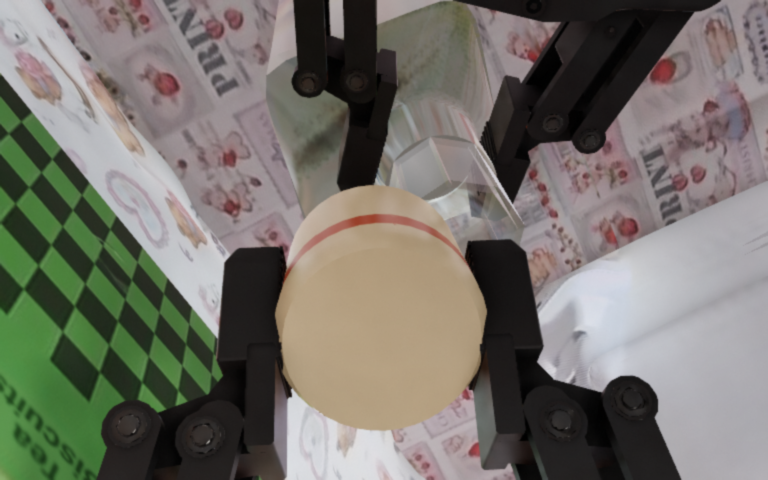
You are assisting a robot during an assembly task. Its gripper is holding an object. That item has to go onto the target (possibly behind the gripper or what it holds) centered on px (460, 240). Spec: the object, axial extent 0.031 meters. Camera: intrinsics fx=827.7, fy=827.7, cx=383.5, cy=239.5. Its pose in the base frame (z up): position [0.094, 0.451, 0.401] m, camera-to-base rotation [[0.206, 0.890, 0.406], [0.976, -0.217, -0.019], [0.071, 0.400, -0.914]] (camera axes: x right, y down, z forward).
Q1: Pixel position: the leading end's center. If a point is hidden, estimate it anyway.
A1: [373, 267]
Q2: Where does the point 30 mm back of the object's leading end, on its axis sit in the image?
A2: [381, 339]
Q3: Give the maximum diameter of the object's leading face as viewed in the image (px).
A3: 170 px
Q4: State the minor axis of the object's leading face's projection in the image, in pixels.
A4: 160 px
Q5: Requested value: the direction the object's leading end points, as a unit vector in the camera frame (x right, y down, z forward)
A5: [-0.05, -0.30, 0.95]
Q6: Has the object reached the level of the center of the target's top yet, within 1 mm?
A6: no
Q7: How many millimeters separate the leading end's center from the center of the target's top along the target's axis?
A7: 10.6 mm
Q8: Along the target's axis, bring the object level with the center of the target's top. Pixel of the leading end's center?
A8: [370, 243]
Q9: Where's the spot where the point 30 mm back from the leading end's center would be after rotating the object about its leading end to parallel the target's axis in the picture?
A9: [386, 358]
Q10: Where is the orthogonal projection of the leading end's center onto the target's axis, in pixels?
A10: [469, 264]
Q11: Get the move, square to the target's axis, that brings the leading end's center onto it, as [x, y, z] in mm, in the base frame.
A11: [3.4, 16.7, 0.0]
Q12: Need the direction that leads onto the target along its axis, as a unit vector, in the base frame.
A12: [0.00, 0.00, -1.00]
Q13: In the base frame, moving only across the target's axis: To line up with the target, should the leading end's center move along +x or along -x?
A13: +x
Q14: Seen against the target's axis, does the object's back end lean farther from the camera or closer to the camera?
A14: closer
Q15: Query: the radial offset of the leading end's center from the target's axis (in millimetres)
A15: 17.1 mm
